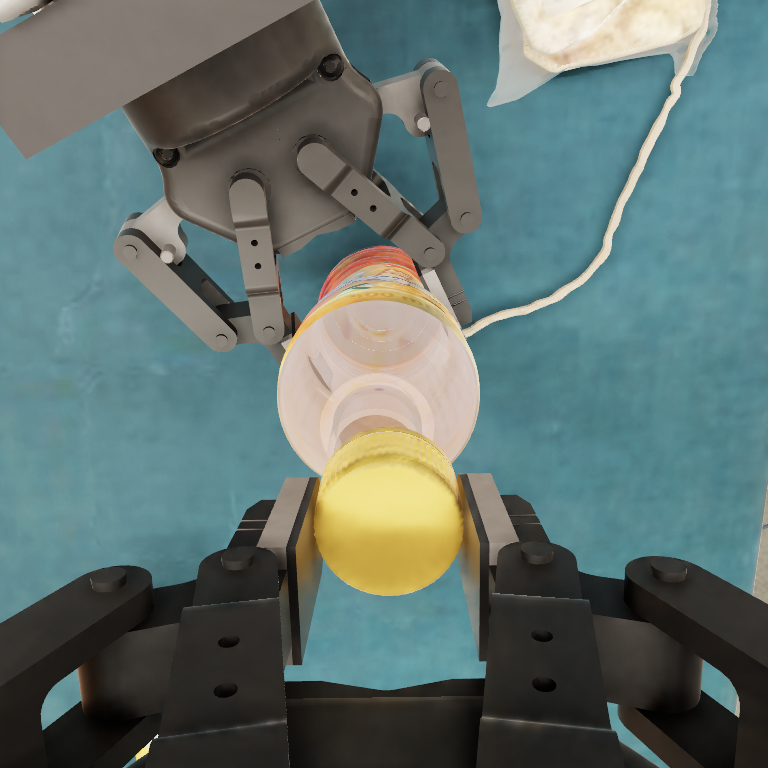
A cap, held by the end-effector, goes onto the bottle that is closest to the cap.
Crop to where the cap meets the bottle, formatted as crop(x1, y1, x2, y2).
crop(270, 330, 550, 610)
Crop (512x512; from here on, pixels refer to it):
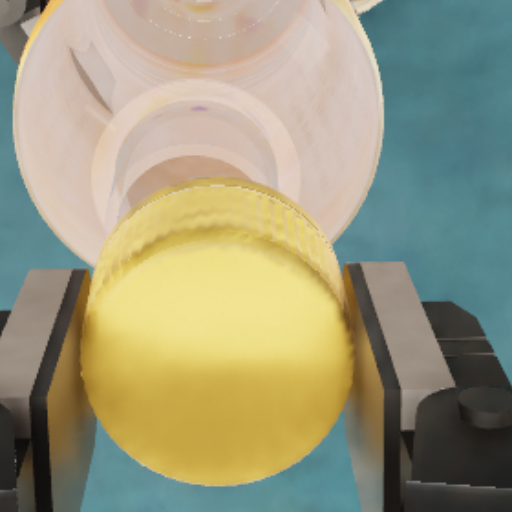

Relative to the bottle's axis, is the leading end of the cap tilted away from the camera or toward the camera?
away

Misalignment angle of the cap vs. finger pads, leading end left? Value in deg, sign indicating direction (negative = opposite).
0

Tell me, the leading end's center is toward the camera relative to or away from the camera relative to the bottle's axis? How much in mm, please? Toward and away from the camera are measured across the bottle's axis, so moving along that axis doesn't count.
toward, 1.9 mm

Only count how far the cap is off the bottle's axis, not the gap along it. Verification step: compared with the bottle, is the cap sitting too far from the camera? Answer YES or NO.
NO
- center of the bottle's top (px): [193, 228]
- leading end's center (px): [217, 297]
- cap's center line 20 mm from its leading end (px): [217, 363]
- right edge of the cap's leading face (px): [342, 302]
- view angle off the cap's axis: 21°
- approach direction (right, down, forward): [0.01, -0.28, 0.96]
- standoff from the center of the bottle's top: 26.7 mm
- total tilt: 4°
